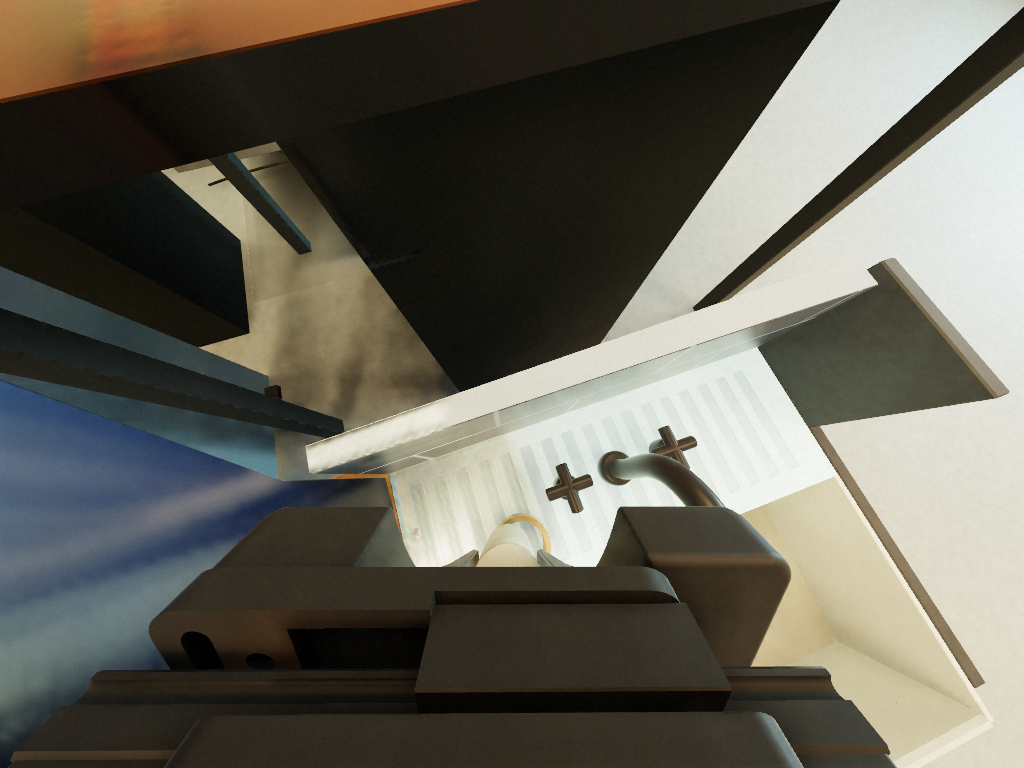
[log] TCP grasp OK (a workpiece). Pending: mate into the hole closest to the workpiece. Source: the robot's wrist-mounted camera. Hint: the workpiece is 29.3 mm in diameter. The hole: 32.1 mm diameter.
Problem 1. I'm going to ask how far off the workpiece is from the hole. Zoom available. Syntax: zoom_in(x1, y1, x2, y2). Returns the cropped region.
zoom_in(430, 470, 560, 600)
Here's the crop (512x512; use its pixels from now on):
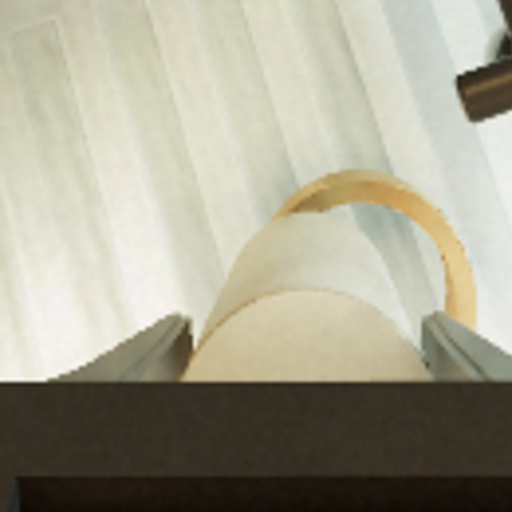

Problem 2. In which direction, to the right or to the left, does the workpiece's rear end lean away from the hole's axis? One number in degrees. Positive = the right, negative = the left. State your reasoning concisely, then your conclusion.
Leading end at (308, 304)
50 mm back along its center line: (307, 366)
If it were straight, that would be at (308, 392)
The difference has a component of 0.4 px to the left
At about 7.51 px/mm, that's 0.4 / 7.51 = 0.1 mm
Its rear end leans asin(0.1 / 50) = 0° that way
=> 0

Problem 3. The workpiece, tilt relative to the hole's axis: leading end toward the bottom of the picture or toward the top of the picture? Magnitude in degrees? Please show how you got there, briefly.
Leading end at (308, 304)
50 mm back along its center line: (307, 366)
If it were straight, that would be at (308, 392)
The difference has a component of 25.6 px toward the top of the picture
At about 8.53 px/mm, that's 25.6 / 8.53 = 3.0 mm
Its rear end leans asin(3.0 / 50) = 3° that way, so its leading end points toward the bottom of the picture
=> 3° down
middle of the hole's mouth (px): (363, 303)
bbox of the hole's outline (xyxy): [271, 203, 454, 407]
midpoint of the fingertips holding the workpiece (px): (296, 344)

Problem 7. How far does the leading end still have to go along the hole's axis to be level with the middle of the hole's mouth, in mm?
Unclear when looking along the axis: about 0 to 21 mm. A look from the side would help.
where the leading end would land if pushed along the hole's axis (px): (308, 299)
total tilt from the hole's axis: 3°
